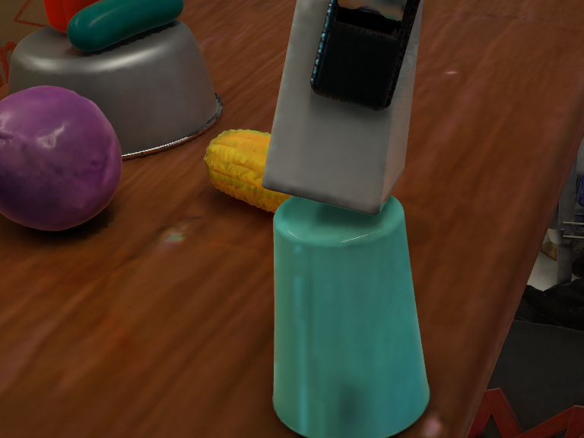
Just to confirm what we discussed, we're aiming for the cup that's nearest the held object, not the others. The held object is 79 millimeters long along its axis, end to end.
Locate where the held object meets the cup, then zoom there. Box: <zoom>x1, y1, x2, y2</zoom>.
<zoom>200, 80, 440, 320</zoom>
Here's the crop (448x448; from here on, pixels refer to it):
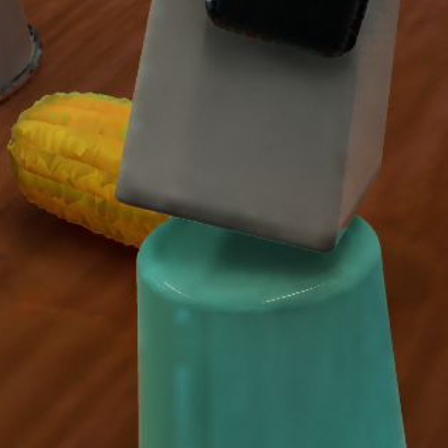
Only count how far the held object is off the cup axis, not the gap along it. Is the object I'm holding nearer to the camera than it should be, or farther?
It's farther than it should be.
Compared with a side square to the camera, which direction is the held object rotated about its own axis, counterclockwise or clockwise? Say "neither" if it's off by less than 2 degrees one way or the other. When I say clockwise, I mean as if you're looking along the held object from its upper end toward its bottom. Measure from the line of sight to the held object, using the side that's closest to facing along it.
clockwise
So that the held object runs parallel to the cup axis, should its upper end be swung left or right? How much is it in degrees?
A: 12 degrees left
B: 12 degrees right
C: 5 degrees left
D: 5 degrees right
A
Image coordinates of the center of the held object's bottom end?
(250, 189)
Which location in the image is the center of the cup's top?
(257, 242)
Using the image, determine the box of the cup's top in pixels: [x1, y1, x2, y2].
[138, 191, 377, 298]
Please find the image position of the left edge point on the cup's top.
(136, 250)
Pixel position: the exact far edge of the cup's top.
(253, 191)
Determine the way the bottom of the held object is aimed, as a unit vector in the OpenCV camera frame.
[-0.12, 0.89, 0.44]
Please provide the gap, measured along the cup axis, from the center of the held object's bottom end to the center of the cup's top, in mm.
7
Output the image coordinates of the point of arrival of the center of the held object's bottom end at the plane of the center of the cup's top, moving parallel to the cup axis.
(253, 226)
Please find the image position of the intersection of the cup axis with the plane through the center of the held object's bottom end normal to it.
(254, 204)
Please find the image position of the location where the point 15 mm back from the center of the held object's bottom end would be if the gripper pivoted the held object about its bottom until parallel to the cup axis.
(244, 101)
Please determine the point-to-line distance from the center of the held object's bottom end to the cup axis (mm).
6
